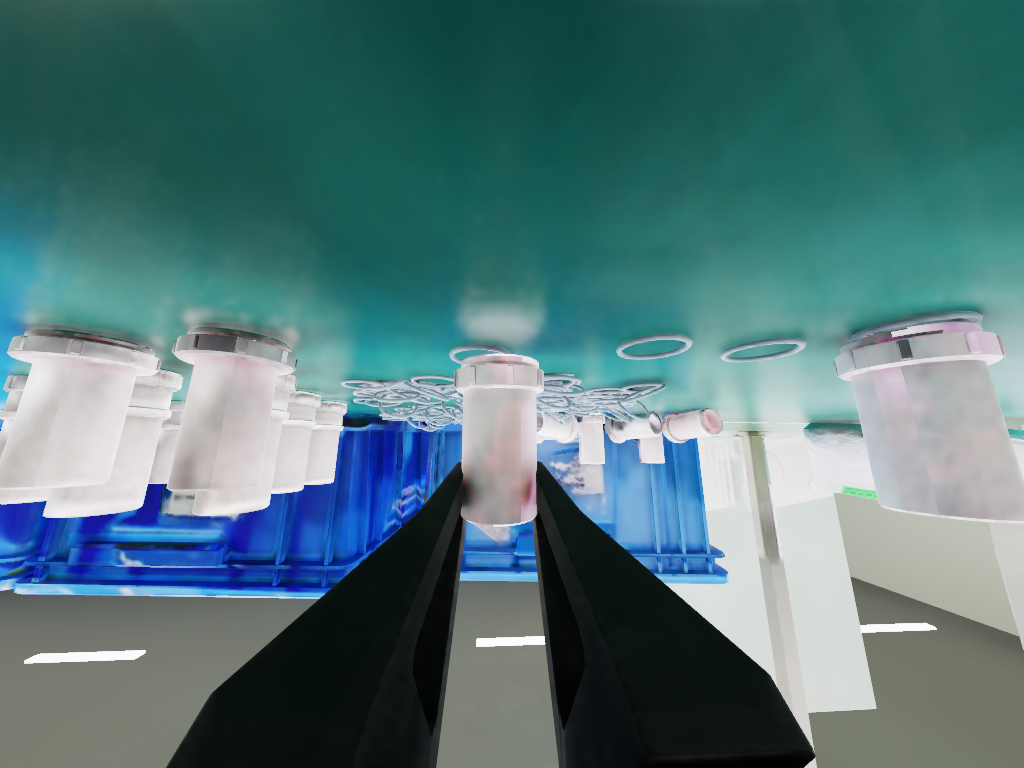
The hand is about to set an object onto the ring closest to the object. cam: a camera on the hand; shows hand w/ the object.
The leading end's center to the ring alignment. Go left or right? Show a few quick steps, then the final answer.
Leading end at (500, 362), ring at (480, 358)
Gap along the axis ≈ 4.6 mm
Pushed straight on, it lands at (500, 349)
Its miss has a component of 19.5 px right
Scale that way ≈ 2.73 px/mm
Offset = 19.5 / 2.73 = 7.1 mm
Answer: left
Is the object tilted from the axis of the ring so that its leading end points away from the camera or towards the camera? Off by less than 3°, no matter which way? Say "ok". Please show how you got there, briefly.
Leading end at (500, 362)
50 mm back along its center line: (499, 513)
If it were straight, that would be at (498, 516)
The difference has a component of 2.5 px away from the camera
At about 0.68 px/mm, that's 2.5 / 0.68 = 3.7 mm
Its back end leans asin(3.7 / 50) = 4° that way, so its leading end points towards the camera
Answer: towards
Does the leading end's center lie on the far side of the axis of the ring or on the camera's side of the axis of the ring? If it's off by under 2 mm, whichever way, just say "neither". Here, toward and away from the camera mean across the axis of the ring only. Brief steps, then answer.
Leading end at (500, 362), ring at (480, 358)
Gap along the axis ≈ 4.6 mm
Pushed straight on, it lands at (500, 349)
Its miss has a component of 9.6 px towards the camera
Scale that way ≈ 0.81 px/mm
Offset = 9.6 / 0.81 = 11.9 mm
Answer: camera's side
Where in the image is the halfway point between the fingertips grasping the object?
(499, 474)
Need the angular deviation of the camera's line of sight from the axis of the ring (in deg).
74°
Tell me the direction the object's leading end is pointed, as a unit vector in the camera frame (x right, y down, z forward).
[0.00, -0.99, 0.13]
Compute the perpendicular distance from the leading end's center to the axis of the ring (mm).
13.7 mm
